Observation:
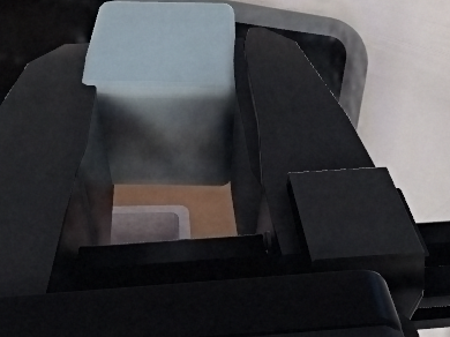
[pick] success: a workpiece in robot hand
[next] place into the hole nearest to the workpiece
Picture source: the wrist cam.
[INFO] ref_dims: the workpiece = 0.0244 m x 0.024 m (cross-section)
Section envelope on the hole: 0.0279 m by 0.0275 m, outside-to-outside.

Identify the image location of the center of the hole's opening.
(117, 256)
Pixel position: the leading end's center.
(167, 139)
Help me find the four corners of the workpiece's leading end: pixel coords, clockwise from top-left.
(114, 95), (229, 98), (230, 190), (95, 187)
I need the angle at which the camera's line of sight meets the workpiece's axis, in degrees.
42.2
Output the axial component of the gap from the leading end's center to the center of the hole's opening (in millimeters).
31.4
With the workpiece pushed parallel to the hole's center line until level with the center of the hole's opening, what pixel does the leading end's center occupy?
(166, 253)
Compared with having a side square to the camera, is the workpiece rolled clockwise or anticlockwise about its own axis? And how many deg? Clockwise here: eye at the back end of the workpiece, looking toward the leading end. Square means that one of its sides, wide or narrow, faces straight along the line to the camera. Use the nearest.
6.7 degrees clockwise
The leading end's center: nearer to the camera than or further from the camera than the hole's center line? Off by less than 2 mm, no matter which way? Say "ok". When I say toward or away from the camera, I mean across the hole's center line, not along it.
ok
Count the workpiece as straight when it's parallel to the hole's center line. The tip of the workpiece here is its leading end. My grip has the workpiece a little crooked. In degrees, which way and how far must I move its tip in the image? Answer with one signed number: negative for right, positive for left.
3.6°
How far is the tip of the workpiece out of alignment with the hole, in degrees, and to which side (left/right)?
3.6 degrees, right
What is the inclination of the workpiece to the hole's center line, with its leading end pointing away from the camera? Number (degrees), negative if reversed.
12.0
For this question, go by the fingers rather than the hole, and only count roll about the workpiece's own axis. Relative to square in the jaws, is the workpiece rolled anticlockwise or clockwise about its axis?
clockwise
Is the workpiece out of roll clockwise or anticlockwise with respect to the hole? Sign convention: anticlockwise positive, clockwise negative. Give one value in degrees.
-5.5
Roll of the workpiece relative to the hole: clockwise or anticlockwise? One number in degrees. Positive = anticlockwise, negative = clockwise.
-5.5
